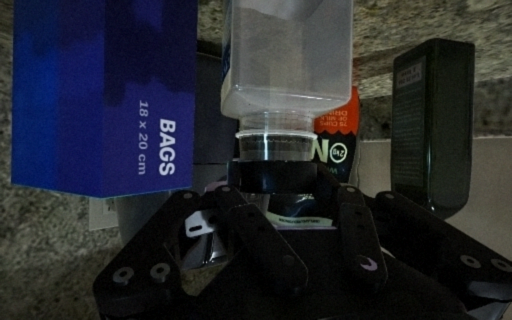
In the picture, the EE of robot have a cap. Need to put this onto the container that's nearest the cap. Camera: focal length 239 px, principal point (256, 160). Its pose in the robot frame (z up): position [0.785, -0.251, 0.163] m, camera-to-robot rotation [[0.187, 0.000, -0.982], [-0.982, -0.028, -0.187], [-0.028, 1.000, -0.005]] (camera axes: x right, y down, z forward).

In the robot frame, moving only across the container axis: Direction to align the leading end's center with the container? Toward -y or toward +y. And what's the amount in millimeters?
+y, 0.8 mm
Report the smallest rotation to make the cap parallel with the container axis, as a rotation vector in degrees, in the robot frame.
[0, -3, 0]
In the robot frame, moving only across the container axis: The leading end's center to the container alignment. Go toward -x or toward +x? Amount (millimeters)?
Hard to tell from this view: probably between 6.0 mm -x and 6.0 mm +x. I'd look again from closer, or from another side.
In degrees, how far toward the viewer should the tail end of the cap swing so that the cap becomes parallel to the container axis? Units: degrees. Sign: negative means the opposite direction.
-3.2
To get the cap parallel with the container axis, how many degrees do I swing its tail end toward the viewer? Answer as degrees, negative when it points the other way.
-3.2
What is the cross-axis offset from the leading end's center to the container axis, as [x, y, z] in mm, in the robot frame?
[0.4, 0.8, 0.0]
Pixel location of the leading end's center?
(276, 163)
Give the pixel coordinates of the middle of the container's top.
(275, 160)
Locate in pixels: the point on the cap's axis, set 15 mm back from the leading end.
(275, 185)
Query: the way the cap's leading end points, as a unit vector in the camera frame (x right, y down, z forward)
[0.02, -1.00, 0.06]
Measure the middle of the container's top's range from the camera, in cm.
16.6 cm
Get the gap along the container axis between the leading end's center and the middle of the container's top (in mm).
2.3 mm
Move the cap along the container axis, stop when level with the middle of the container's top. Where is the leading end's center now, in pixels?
(276, 160)
